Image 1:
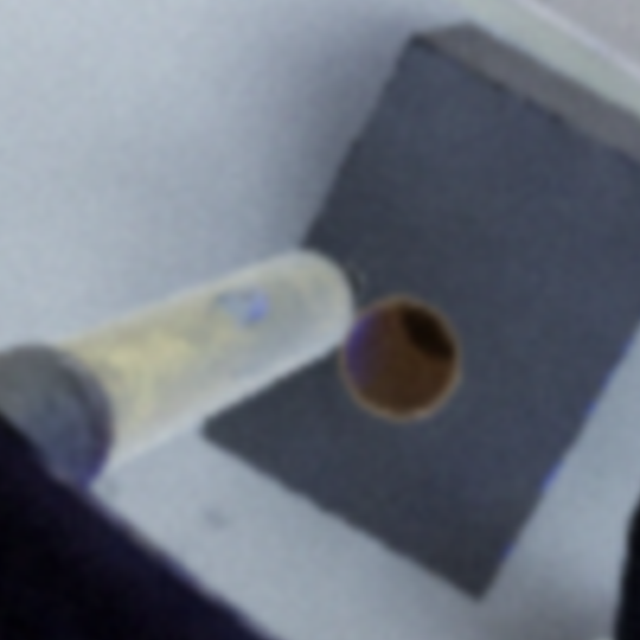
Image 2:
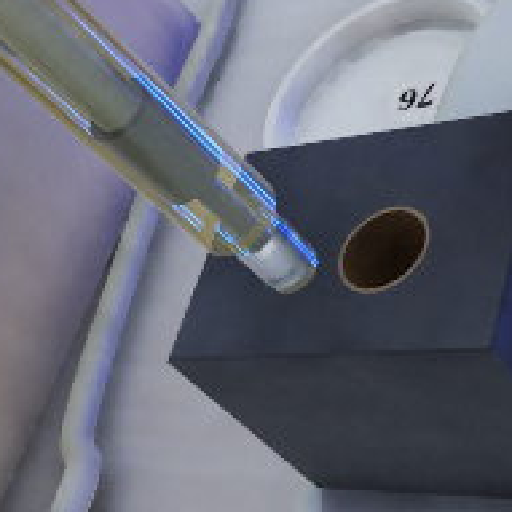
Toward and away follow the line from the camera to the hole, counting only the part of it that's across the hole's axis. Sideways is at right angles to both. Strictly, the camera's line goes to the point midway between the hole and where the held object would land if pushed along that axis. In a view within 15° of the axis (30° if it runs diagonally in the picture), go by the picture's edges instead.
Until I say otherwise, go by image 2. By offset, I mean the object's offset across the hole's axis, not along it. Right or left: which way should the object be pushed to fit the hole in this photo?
It should be pushed to the right.

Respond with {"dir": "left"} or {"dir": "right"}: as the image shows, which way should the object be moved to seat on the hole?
{"dir": "right"}

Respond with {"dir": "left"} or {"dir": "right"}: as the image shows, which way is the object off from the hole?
{"dir": "left"}

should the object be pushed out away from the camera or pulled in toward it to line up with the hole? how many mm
pushed out away from the camera, 2 mm

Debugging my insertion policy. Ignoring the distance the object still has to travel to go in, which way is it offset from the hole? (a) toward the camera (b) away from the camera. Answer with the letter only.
a

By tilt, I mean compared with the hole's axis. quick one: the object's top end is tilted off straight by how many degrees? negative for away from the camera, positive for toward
+2°

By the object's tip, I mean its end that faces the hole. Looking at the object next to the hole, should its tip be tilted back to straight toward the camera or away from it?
Its tip should be tilted back toward the camera.

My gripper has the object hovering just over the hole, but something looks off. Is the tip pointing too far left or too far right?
Too far right.
